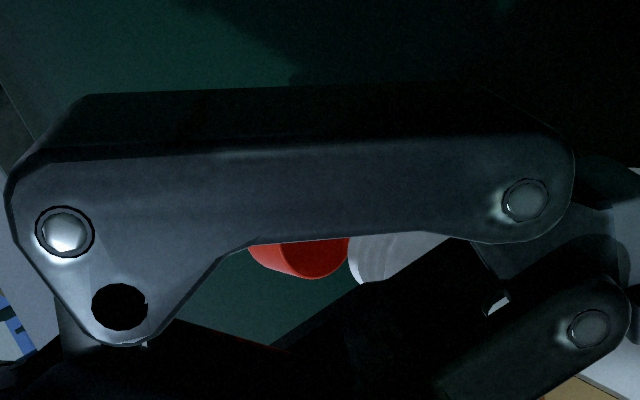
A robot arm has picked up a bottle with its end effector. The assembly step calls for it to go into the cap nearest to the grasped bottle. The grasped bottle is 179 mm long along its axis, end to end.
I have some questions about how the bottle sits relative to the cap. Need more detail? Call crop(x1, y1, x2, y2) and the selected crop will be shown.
crop(210, 120, 440, 350)
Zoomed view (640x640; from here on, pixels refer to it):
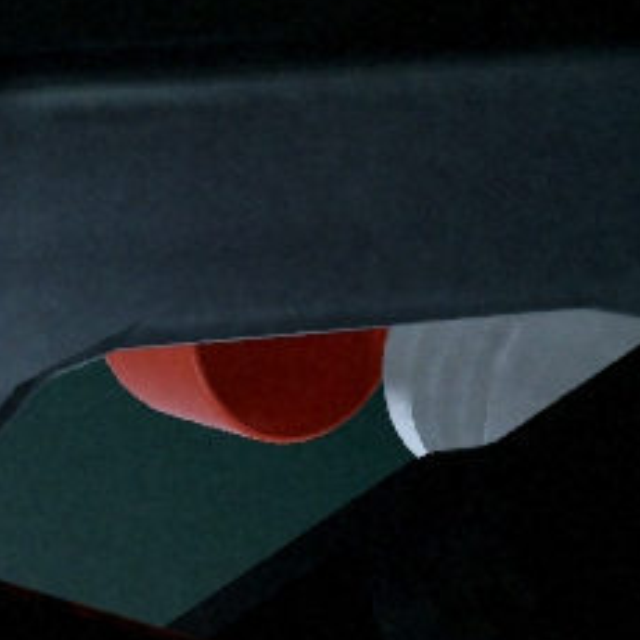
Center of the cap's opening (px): x=303, y=300
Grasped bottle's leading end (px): x=473, y=344
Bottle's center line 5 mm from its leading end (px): x=507, y=358
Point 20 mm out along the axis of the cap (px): x=442, y=325
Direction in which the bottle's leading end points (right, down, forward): [-0.56, -0.21, 0.80]
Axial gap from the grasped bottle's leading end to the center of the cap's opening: 15.3 mm
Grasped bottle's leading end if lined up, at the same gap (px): x=407, y=318
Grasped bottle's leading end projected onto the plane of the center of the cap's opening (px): x=368, y=324
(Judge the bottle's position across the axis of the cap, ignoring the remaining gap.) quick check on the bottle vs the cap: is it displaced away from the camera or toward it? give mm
away from the camera, 9.3 mm
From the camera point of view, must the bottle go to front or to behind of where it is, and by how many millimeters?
To front, 9.3 mm
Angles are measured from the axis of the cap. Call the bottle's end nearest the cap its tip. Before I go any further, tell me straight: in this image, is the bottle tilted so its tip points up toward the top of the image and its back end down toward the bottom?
Yes
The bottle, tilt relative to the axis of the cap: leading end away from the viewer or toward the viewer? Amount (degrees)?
Away, 3.7°
